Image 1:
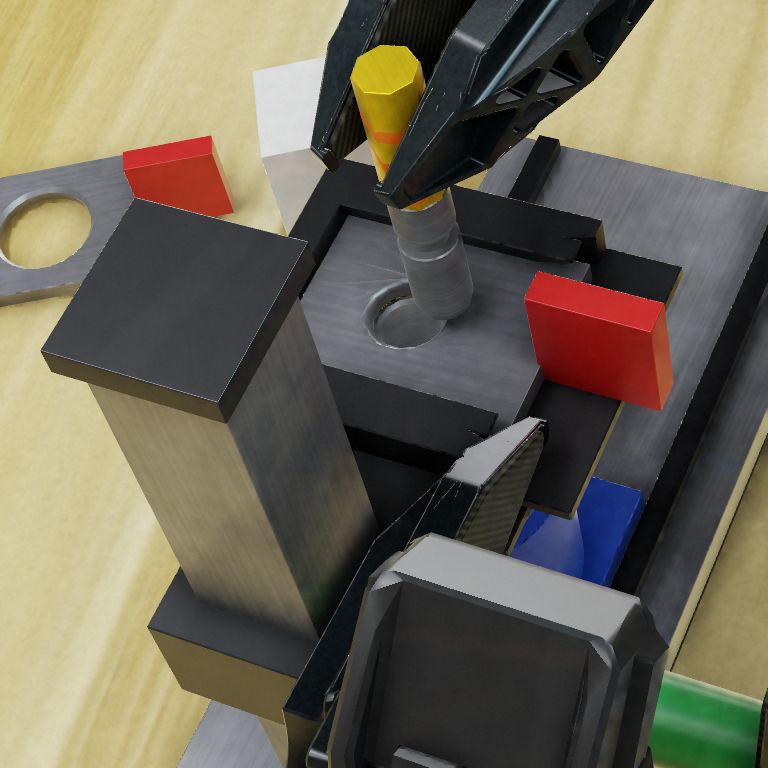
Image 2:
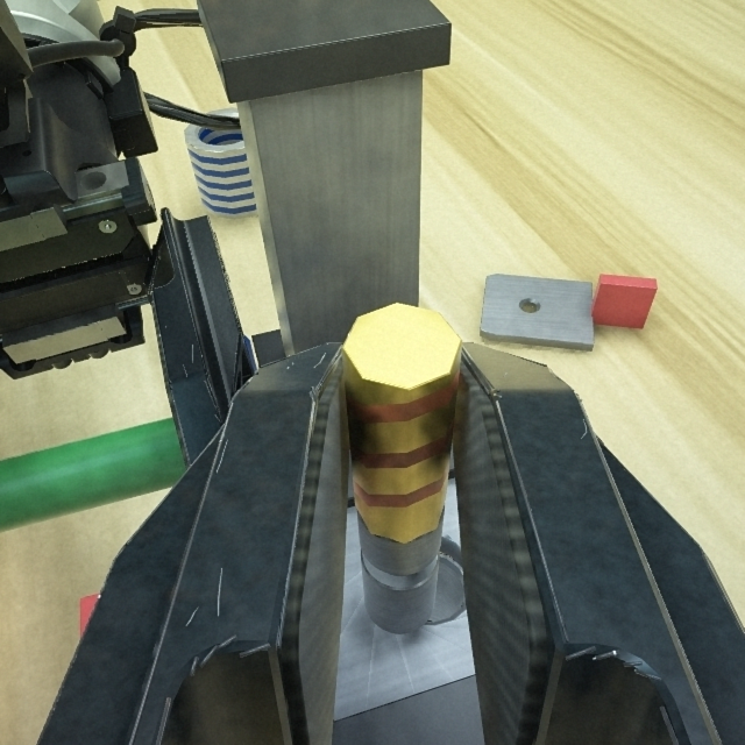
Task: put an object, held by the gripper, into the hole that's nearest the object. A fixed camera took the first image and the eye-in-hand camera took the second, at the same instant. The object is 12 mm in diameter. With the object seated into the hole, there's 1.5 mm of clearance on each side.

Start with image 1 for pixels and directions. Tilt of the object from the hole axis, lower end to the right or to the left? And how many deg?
0°

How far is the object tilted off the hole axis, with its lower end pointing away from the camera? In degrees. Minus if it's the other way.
-1

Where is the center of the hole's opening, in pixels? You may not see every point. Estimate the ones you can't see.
(407, 312)

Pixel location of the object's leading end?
(445, 300)

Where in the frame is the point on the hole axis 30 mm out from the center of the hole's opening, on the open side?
(381, 217)

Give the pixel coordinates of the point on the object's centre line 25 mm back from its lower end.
(424, 219)

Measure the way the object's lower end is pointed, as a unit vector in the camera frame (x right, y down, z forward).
[0.18, 0.57, 0.80]

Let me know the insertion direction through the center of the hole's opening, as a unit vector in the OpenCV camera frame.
[0.18, 0.56, 0.81]

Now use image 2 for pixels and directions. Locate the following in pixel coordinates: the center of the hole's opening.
(427, 577)

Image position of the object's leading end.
(399, 605)

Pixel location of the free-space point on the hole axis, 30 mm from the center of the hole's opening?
(432, 489)

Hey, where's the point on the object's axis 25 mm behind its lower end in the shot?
(400, 536)

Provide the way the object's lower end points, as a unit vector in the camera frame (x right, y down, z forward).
[0.03, 0.66, 0.75]

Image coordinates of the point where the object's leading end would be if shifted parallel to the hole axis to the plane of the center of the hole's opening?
(399, 609)

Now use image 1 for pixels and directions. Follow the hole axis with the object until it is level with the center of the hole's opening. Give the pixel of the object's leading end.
(446, 305)
